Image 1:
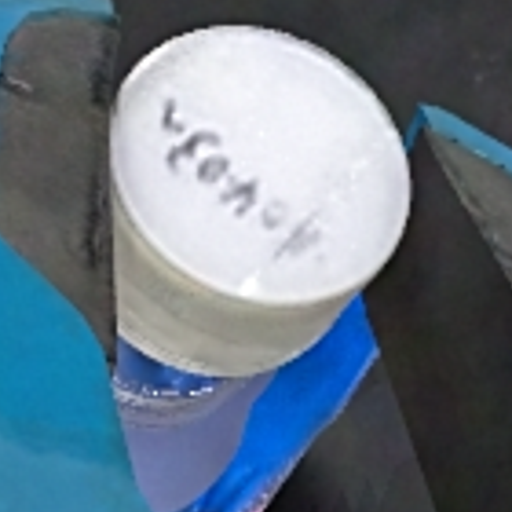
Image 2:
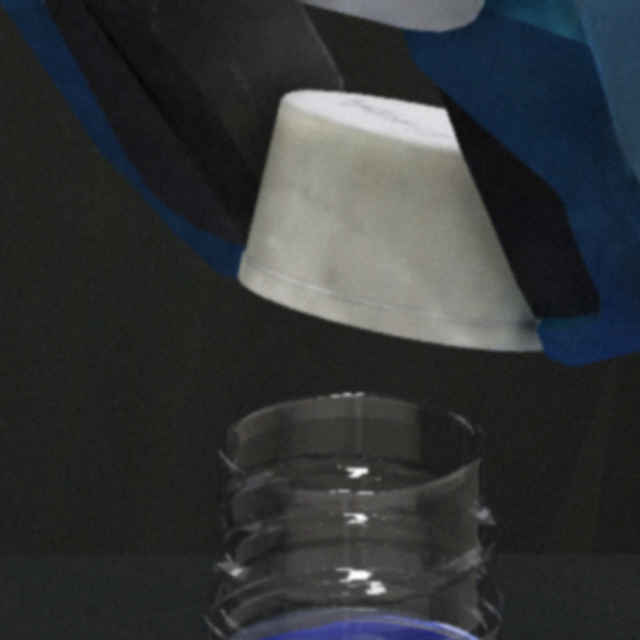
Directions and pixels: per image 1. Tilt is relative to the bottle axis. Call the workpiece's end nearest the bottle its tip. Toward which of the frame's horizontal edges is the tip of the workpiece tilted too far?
Toward the bottom edge

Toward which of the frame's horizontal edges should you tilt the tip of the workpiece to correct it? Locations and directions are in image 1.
Toward the top edge

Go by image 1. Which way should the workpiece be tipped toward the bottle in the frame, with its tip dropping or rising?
rising

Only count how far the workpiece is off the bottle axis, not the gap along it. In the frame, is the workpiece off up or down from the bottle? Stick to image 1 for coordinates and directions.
up

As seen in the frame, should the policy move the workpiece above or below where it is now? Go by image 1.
Below

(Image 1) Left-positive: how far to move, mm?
4.4 mm

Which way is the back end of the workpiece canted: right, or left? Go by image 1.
It's canted right.
